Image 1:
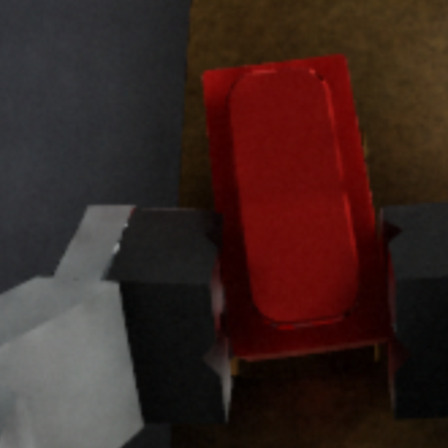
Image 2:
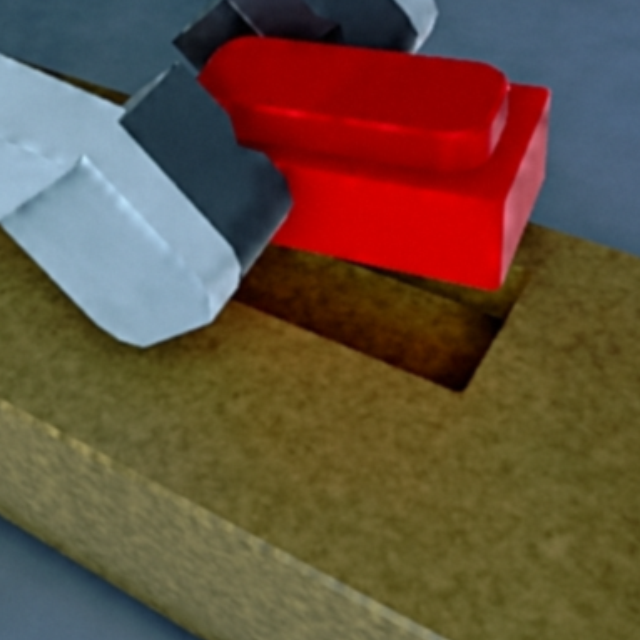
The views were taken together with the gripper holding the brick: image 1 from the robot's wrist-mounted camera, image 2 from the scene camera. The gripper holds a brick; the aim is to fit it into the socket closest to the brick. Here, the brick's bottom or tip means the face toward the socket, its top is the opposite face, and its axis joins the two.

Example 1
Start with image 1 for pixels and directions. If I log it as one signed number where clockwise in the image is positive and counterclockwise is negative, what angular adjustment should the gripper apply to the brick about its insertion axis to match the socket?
7°

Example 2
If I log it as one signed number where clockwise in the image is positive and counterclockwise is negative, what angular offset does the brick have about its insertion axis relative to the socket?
-7°

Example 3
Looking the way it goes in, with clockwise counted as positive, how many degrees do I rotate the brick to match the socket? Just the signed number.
+7

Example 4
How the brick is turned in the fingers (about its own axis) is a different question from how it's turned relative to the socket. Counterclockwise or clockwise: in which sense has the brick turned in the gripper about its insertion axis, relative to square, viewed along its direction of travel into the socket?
Counterclockwise

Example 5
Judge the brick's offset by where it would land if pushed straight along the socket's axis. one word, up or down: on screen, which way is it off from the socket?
up

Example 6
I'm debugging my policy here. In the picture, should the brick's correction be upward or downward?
Downward

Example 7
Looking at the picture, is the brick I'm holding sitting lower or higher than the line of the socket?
higher

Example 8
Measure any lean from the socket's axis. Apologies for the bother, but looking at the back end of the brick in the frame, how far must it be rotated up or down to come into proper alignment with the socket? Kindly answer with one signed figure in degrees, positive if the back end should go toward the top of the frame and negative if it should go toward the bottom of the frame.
+4°

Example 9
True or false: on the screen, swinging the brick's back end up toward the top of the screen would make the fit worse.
False

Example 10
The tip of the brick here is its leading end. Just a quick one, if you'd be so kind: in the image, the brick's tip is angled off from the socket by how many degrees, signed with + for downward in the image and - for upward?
-4°
